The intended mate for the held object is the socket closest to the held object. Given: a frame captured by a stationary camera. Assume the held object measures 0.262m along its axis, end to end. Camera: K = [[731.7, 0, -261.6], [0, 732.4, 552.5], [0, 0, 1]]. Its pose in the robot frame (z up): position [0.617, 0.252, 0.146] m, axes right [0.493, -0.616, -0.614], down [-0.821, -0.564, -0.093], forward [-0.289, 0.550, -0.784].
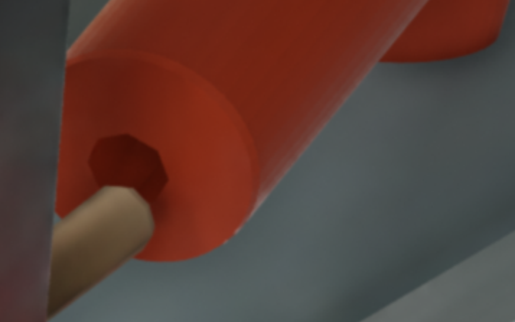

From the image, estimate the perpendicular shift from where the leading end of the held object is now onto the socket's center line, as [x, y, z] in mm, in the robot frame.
[0.4, 2.5, 1.4]
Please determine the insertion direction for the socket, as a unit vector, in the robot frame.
[0.94, 0.06, -0.35]
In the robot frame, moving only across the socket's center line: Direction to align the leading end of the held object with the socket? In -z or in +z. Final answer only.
+z
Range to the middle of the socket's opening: 8.3 cm
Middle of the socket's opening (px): (126, 170)
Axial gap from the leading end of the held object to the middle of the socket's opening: 2.4 mm
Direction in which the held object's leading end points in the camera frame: [0.79, -0.60, -0.11]
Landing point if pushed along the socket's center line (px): (151, 189)
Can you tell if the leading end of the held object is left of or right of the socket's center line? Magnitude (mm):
Right, 2.9 mm
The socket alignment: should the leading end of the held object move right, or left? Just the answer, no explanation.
Left
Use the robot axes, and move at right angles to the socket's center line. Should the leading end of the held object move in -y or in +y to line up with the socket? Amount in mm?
+y, 2.5 mm
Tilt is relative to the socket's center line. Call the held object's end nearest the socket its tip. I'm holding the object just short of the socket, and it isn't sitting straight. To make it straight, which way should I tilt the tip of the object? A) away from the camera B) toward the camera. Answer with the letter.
A
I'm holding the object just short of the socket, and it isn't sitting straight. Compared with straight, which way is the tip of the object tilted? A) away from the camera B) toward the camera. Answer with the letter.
B
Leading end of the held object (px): (135, 209)
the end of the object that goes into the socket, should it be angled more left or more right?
left
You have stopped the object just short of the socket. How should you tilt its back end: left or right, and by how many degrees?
Right, 14°
